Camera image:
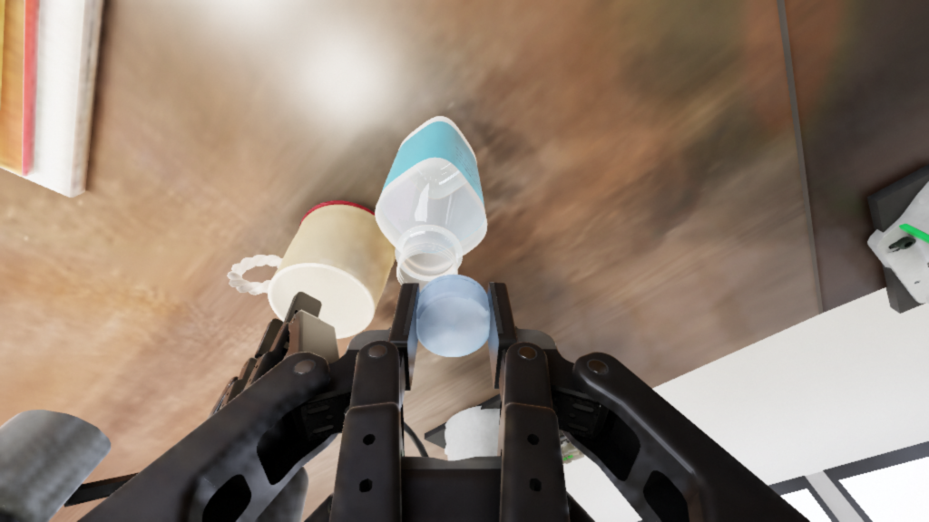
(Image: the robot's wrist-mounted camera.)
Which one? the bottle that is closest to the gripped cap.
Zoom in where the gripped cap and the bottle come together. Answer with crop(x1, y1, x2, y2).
crop(340, 210, 540, 410)
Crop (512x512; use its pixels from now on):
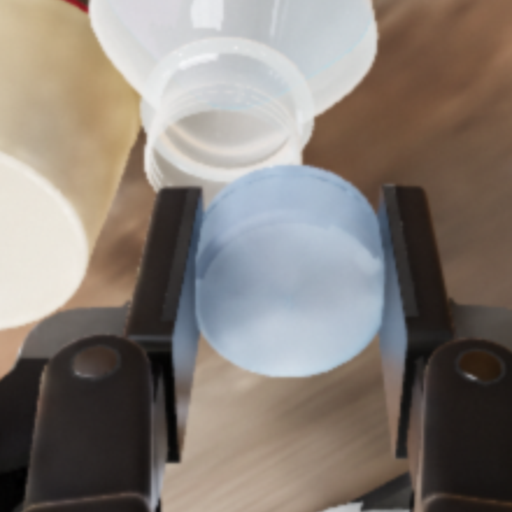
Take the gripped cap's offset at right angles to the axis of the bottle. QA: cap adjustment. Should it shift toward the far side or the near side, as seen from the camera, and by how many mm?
Near side, 7 mm
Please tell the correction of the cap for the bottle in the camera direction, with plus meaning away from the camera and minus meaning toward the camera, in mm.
-7 mm
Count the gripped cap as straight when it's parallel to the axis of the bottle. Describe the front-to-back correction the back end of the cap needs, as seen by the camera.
Leaning away from the camera
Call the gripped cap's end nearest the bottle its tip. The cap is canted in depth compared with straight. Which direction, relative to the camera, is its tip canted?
Away from the camera
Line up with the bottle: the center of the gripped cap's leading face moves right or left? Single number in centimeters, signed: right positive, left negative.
-1.2
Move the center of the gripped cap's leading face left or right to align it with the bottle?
Left
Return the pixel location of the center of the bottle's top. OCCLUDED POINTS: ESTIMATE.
(223, 168)
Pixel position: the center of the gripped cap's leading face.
(289, 246)
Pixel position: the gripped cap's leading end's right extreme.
(381, 249)
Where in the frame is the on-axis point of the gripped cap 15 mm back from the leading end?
(289, 298)
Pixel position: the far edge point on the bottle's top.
(222, 226)
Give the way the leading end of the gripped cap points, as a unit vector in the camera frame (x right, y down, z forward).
[-0.04, -0.40, 0.92]
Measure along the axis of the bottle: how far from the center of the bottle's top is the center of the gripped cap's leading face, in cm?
1.1 cm
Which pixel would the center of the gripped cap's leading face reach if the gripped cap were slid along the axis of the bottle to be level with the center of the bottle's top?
(289, 201)
